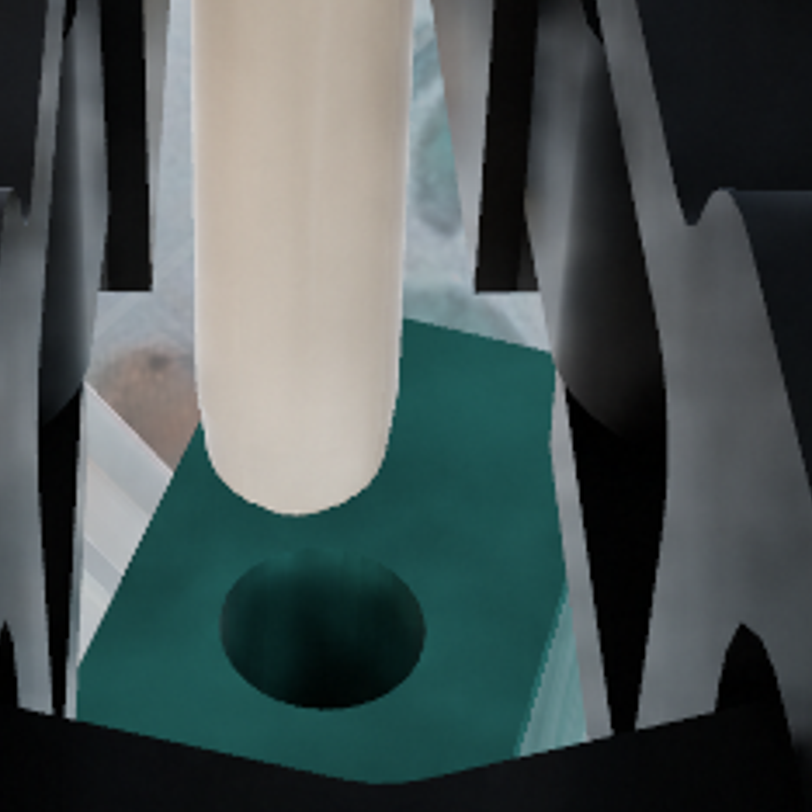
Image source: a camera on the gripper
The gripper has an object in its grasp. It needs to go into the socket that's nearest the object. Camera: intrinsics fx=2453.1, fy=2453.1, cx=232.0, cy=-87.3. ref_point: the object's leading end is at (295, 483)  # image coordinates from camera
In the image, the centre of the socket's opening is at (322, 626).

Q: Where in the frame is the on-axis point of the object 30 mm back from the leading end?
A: (301, 57)
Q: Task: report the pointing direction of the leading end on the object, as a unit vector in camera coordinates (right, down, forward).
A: [0.00, 0.84, 0.54]
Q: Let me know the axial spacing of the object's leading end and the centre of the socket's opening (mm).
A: 13.5 mm
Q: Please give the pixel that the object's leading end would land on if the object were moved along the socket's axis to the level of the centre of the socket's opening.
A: (290, 644)
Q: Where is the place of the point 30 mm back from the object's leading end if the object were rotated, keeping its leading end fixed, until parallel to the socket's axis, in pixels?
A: (308, 59)
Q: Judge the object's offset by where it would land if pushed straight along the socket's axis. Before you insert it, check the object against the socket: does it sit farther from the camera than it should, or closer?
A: Closer
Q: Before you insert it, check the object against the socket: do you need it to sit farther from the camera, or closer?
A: Farther
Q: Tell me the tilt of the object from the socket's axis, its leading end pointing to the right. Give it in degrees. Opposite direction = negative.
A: 0.6
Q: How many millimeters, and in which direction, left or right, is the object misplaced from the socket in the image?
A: 1.8 mm, left
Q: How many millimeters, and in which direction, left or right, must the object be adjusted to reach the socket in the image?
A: 1.8 mm, right
